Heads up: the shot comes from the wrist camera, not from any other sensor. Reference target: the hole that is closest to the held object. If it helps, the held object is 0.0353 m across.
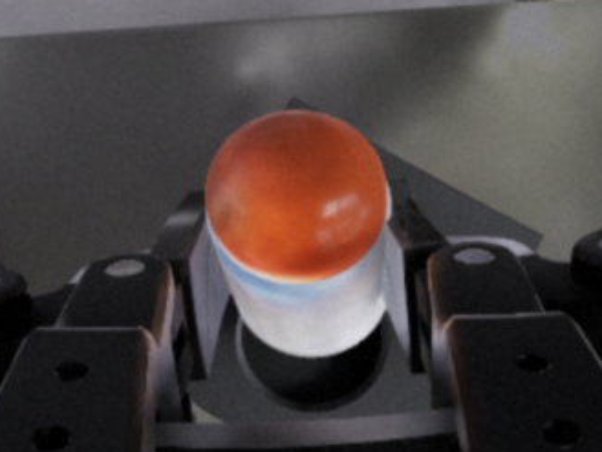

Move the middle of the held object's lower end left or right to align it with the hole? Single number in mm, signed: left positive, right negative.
0
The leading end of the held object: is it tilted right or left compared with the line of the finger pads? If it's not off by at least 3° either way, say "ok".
ok
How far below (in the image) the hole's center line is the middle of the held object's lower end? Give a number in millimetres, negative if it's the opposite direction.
-13
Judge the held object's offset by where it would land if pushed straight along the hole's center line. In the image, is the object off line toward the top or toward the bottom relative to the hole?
Toward the top
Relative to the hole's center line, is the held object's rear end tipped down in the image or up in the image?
up
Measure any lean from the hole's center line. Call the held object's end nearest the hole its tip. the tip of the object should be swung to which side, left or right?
left
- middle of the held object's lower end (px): (311, 285)
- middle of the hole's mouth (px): (312, 339)
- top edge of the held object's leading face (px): (314, 218)
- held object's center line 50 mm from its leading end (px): (294, 186)
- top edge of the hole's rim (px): (313, 266)
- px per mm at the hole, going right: 4.2
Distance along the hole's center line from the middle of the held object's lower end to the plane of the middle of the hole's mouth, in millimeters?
Can't tell exactly from nearly end-on: probably 0 to 10 mm. A side view would settle it.
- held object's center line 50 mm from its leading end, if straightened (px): (316, 273)
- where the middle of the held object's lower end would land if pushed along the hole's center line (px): (311, 286)
